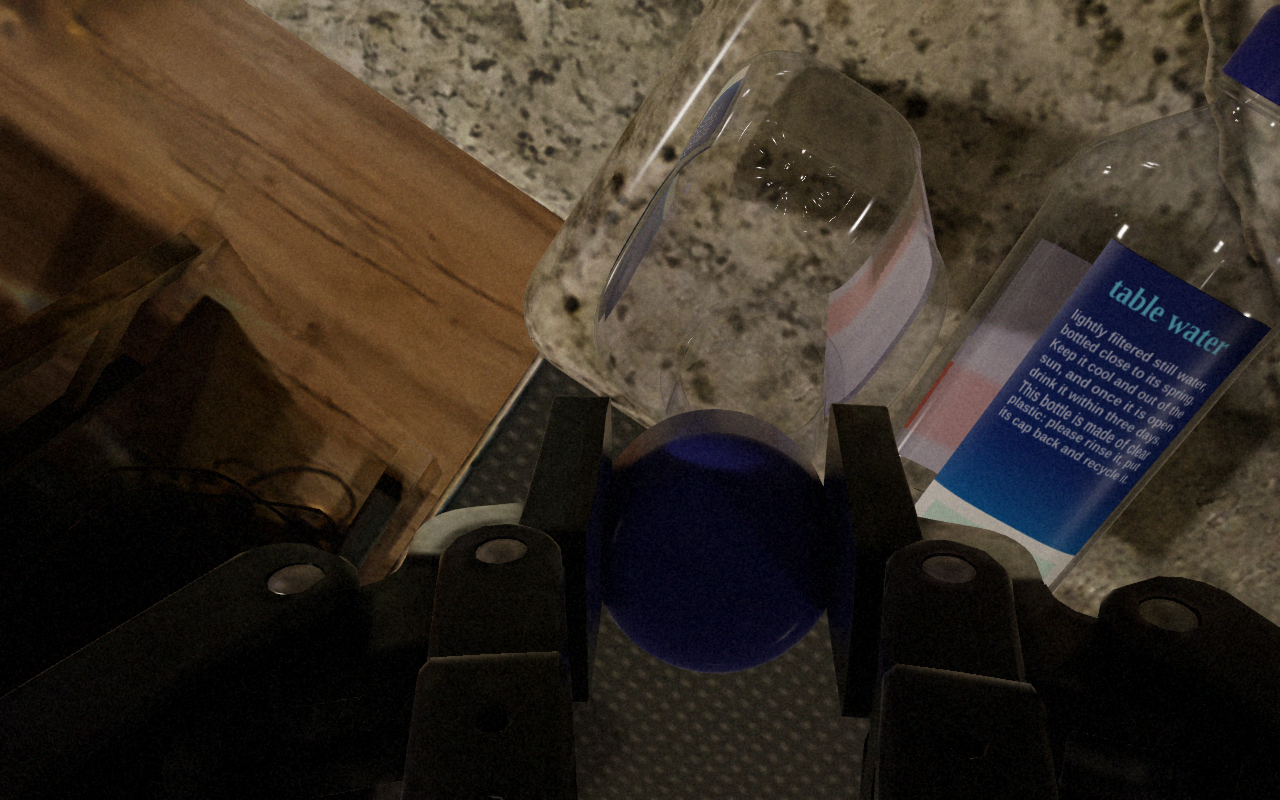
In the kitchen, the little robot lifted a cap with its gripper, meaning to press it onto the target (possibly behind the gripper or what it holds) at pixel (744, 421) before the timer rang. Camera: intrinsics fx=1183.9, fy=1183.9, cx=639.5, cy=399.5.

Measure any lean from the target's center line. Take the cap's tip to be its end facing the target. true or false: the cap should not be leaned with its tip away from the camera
true

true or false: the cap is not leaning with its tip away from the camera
false

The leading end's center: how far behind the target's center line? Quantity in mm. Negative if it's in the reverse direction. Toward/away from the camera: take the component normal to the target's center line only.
0.4

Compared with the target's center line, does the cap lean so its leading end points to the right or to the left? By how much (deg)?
Left, 4 degrees

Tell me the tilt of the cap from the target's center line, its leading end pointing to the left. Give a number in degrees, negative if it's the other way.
4

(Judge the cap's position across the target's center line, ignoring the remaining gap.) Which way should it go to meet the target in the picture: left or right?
Right

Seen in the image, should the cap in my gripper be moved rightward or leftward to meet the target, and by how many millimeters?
Rightward, 1.5 mm
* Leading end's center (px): [713, 521]
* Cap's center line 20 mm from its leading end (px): [715, 563]
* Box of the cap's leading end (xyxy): [599, 408, 827, 629]
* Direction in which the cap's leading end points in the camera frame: [0.04, -0.16, 0.99]
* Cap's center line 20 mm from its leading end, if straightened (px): [694, 603]
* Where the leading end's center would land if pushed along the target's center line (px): [734, 422]
